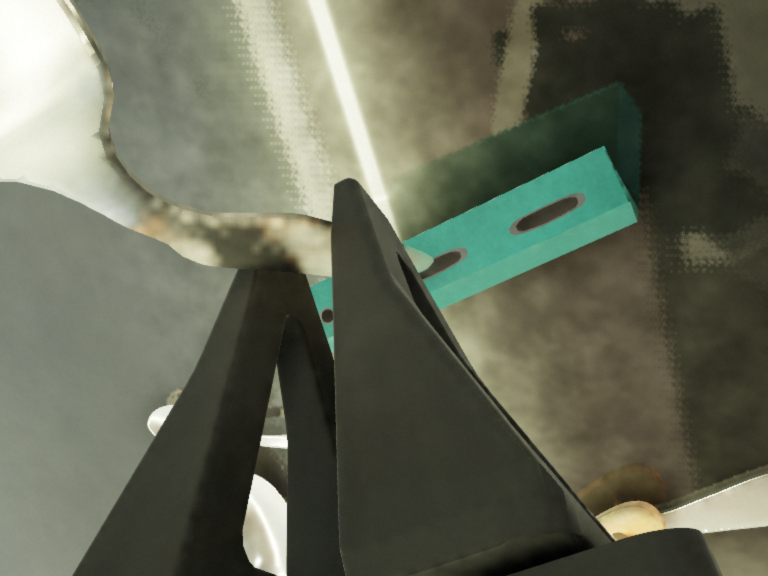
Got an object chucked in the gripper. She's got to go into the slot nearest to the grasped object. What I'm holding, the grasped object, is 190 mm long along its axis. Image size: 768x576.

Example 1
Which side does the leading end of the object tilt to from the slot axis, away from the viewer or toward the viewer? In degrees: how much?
Away, 0.2°
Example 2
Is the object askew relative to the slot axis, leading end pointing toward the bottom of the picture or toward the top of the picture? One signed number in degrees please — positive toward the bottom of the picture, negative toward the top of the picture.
0.3
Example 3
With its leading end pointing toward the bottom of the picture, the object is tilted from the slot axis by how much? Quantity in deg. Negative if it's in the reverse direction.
0.3
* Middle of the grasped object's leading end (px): [417, 271]
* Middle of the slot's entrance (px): [432, 267]
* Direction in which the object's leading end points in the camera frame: [0.33, 0.05, 0.94]
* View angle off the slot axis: 16.9°
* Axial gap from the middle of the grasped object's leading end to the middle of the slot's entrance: 10.0 mm
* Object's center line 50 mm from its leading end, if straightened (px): [335, 252]
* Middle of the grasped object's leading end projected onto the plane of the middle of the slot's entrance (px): [429, 274]
